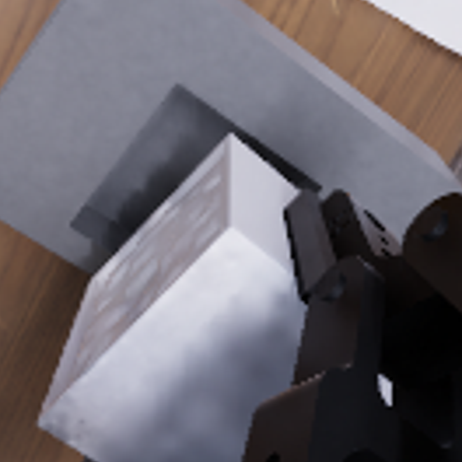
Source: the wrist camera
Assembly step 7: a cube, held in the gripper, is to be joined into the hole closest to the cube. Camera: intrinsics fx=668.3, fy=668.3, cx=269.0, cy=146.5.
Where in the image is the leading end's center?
(234, 269)

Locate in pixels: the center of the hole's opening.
(195, 206)

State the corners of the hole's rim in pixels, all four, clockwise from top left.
(176, 82), (323, 187), (212, 315), (68, 226)

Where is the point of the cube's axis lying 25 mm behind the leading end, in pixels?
(235, 326)

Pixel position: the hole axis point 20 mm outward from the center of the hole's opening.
(191, 238)

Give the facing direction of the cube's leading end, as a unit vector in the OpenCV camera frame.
[-0.06, -0.33, 0.94]

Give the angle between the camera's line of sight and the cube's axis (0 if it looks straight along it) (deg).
30°

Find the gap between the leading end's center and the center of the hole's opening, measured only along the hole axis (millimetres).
30.9 mm

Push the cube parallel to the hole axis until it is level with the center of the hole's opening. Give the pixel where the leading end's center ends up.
(235, 215)

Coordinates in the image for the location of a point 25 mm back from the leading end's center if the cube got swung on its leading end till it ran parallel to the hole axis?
(234, 328)

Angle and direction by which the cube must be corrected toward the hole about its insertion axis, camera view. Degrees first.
5° counterclockwise

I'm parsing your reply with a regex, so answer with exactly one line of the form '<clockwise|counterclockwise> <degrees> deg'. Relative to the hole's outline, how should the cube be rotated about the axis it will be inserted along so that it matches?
counterclockwise 5 deg

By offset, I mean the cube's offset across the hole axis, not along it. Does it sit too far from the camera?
Yes.

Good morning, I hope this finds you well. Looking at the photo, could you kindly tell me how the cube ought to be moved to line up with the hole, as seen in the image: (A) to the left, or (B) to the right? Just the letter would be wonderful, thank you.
A

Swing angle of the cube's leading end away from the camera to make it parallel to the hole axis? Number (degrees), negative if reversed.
-1
